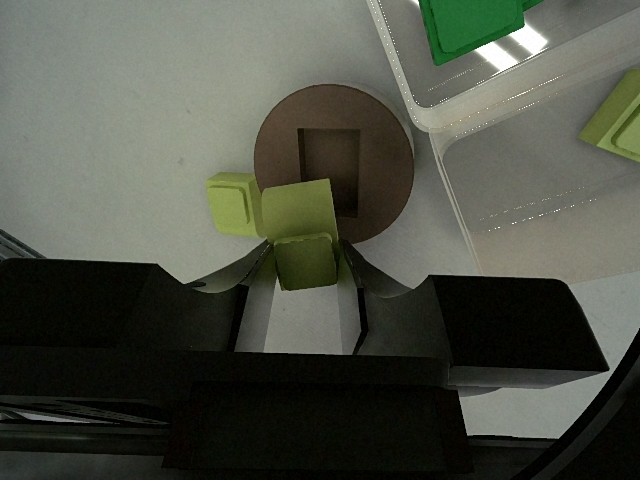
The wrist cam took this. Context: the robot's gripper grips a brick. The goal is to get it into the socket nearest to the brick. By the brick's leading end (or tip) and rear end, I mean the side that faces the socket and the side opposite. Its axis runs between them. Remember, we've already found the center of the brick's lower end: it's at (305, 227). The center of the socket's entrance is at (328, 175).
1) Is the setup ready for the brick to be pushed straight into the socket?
Not yet. Swing the brick's rear end 14 degrees to the left and 3 degrees toward the bottom of the picture, pivoting on its leading end. Turn it 8 degrees clockwise, as seen from its rear end. Move the brick 6.2 mm to the right and 20.4 mm toward the top of the picture. Then push it straight in.
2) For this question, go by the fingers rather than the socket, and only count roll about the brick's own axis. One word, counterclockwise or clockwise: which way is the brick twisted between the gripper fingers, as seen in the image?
counterclockwise
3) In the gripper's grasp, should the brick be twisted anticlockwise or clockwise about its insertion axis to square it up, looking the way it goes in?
Clockwise
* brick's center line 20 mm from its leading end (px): (303, 246)
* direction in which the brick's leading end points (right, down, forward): [0.01, -0.46, 0.89]
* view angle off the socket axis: 23 degrees
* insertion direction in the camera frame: [0.25, -0.49, 0.83]
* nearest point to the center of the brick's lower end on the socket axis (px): (316, 191)
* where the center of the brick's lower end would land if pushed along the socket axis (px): (317, 208)
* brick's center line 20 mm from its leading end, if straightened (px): (292, 247)
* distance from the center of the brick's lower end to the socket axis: 21.3 mm
